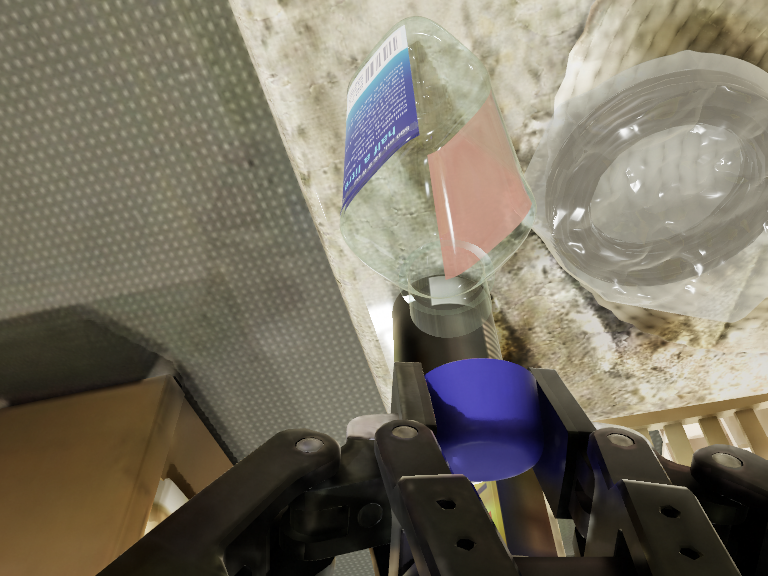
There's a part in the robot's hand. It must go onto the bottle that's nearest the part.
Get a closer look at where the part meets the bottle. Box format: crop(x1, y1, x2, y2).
crop(300, 190, 630, 520)
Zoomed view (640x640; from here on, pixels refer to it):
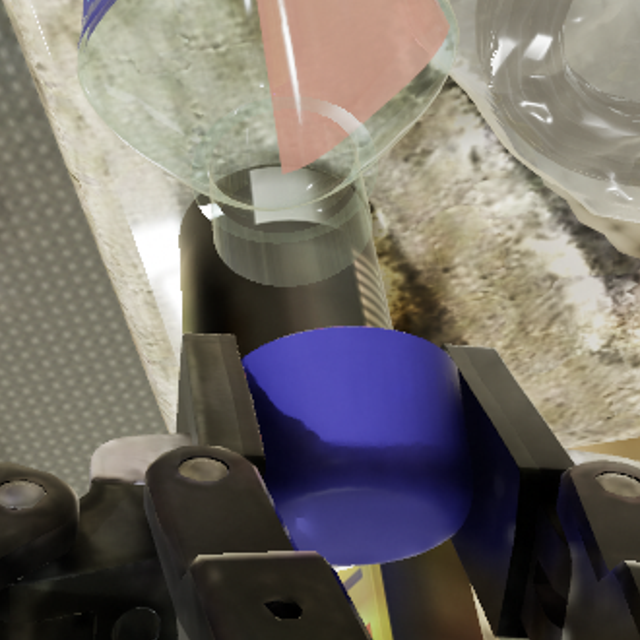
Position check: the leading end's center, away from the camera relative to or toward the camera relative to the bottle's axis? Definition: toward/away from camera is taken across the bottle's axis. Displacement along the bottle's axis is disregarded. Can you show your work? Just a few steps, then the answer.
Leading end at (340, 386), bottle at (292, 231)
Gap along the axis ≈ 37.4 mm
Pushed straight on, it lands at (309, 201)
Its miss has a component of 27.2 px toward the camera
Scale that way ≈ 4.62 px/mm
Offset = 27.2 / 4.62 = 5.9 mm
Answer: Toward
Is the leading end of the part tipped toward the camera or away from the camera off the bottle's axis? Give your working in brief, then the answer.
If it were straight, the part would be seen about 51° from end-on
It's seen about 61° from end-on
Its rear end leans 61 - 51 = 10° away from the camera, so its leading end points toward the camera
Answer: Toward
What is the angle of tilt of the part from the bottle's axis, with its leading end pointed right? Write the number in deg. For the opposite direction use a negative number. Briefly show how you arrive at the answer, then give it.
Leading end at (340, 386)
20 mm back along its center line: (353, 529)
If it were straight, that would be at (362, 514)
The difference has a component of 10.4 px left
At about 8.21 px/mm, that's 10.4 / 8.21 = 1.3 mm
Its rear end leans asin(1.3 / 20) = 4° that way, so its leading end points right
Answer: 4
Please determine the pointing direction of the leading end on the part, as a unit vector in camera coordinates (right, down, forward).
[0.01, -0.78, 0.63]
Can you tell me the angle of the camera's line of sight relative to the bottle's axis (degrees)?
44°
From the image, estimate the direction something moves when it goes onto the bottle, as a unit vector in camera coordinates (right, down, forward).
[-0.02, -0.66, 0.75]
